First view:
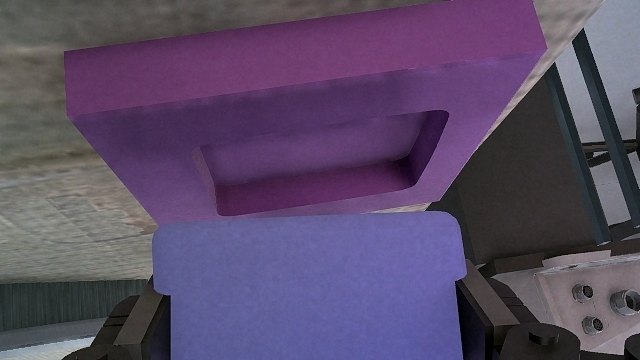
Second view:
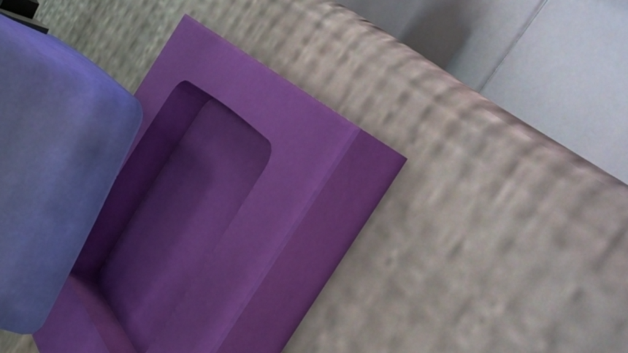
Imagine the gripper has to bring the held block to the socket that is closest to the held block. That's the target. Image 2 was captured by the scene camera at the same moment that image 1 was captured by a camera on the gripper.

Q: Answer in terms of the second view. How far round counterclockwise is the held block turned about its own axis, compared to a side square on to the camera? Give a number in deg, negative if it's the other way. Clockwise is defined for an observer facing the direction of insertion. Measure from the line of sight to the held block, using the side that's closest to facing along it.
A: -16
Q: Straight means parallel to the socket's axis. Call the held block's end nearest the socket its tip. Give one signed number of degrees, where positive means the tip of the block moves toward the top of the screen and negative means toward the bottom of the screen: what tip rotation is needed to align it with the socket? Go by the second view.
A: -8
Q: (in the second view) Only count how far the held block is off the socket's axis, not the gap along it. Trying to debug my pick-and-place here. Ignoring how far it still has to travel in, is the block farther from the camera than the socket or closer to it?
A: Farther
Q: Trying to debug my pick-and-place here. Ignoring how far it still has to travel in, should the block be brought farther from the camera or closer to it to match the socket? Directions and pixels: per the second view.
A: Closer
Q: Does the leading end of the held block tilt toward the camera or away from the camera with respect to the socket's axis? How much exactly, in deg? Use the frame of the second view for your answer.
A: away, 5°
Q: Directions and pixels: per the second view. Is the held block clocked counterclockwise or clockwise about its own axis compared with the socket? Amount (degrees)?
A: counterclockwise, 1°
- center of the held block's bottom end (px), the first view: [307, 234]
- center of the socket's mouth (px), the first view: [321, 171]
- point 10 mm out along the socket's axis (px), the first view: [326, 200]
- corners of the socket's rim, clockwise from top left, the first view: [186, 145], [460, 105], [414, 188], [220, 218]
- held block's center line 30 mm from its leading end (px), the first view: [312, 347]
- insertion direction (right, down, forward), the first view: [-0.17, -0.94, 0.31]
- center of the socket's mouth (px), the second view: [158, 212]
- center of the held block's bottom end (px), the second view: [52, 178]
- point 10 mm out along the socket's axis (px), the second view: [129, 198]
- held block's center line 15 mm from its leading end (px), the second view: [5, 163]
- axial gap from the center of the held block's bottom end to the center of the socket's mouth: 24 mm
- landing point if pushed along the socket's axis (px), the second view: [121, 211]
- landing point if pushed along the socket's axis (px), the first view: [293, 152]
